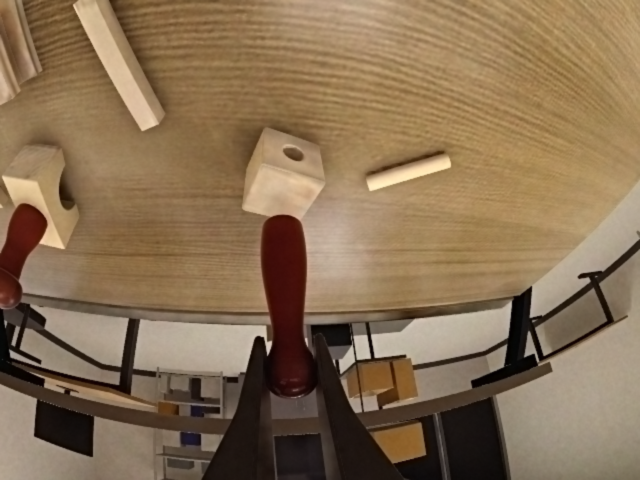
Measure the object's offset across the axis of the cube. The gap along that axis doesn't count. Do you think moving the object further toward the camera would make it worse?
No
